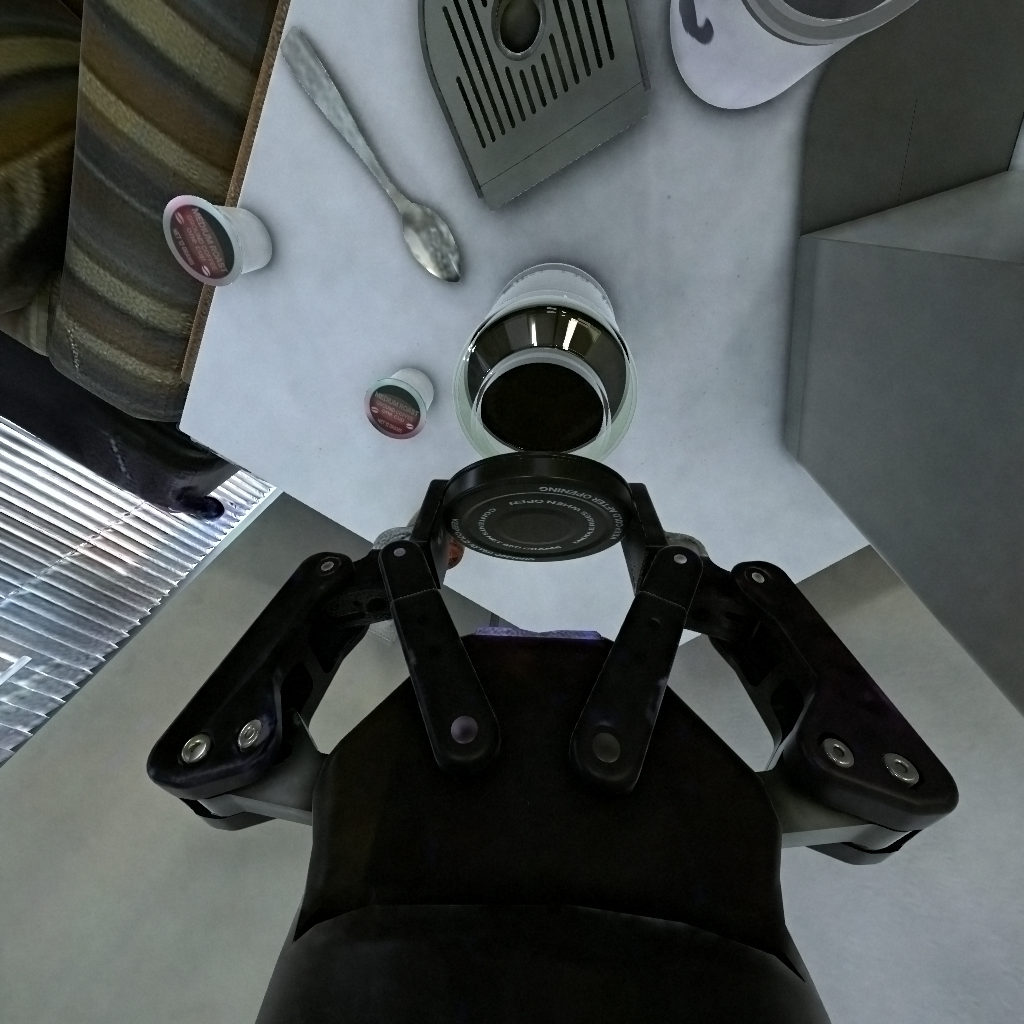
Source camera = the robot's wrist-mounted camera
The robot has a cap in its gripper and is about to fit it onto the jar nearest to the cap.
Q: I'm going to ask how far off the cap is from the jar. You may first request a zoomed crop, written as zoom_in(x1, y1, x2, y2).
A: zoom_in(300, 280, 710, 690)
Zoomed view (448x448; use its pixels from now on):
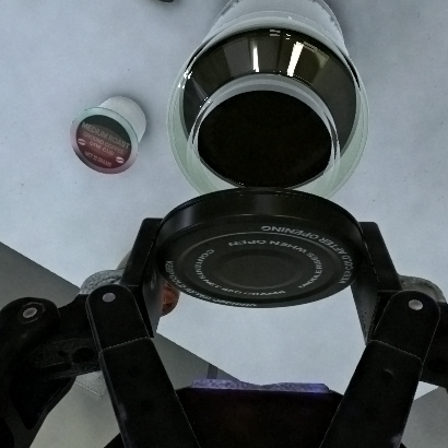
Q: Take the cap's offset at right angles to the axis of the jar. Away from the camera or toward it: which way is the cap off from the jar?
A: away
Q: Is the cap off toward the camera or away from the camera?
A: away from the camera
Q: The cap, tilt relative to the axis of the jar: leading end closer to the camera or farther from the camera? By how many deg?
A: 26° closer
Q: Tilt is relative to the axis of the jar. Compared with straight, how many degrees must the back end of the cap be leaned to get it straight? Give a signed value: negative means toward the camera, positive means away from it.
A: -26°
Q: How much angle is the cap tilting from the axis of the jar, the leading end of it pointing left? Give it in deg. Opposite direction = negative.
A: 5
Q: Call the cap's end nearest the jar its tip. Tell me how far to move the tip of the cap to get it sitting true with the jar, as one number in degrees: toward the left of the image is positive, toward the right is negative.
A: -5°
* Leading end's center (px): [258, 245]
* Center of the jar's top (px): [261, 162]
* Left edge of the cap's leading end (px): [157, 242]
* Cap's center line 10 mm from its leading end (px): [258, 273]
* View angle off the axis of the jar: 25°
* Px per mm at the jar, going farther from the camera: 2.4
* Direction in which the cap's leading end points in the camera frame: [0.03, -0.89, 0.46]
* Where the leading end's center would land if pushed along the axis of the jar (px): [264, 186]
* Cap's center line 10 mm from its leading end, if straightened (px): [256, 264]
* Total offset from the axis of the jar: 10.6 mm
